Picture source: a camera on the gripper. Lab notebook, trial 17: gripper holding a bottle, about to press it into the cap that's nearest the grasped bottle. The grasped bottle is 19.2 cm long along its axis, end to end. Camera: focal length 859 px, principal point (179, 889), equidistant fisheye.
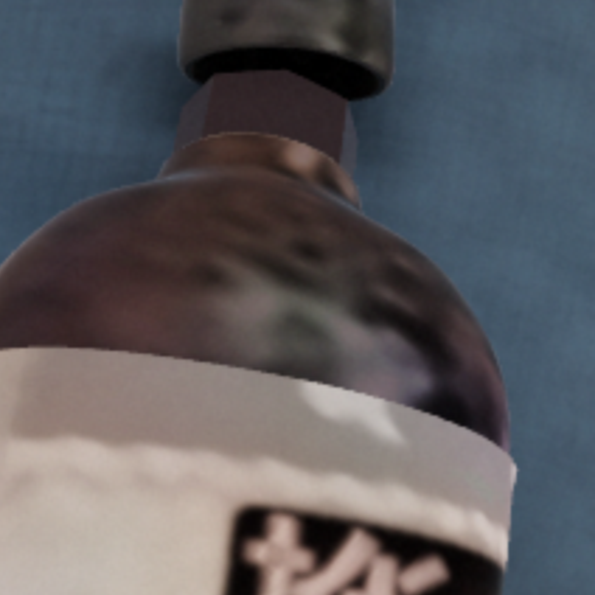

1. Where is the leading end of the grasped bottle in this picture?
(271, 121)
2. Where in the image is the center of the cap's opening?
(285, 76)
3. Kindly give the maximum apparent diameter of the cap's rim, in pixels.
188 px
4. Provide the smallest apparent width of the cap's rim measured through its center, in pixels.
54 px
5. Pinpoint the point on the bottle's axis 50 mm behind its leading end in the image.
(220, 444)
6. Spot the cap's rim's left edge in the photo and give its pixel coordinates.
(190, 71)
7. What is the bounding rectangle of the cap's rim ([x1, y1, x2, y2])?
[191, 45, 379, 102]
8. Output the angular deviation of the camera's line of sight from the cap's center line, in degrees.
70°
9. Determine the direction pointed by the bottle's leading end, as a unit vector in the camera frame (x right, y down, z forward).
[0.14, -0.97, -0.20]
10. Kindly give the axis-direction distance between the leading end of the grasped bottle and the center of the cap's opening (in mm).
7 mm
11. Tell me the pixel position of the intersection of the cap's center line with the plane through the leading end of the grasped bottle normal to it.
(282, 122)
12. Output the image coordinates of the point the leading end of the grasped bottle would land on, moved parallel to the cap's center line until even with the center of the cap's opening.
(273, 75)
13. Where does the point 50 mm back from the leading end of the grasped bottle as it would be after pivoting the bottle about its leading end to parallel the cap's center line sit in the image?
(248, 464)
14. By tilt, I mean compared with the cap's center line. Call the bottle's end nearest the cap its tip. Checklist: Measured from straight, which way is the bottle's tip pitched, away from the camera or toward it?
The tip is pitched 24° away from the camera.
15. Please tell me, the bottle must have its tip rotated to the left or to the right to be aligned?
To the left.
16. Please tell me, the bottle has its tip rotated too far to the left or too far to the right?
Too far to the right.
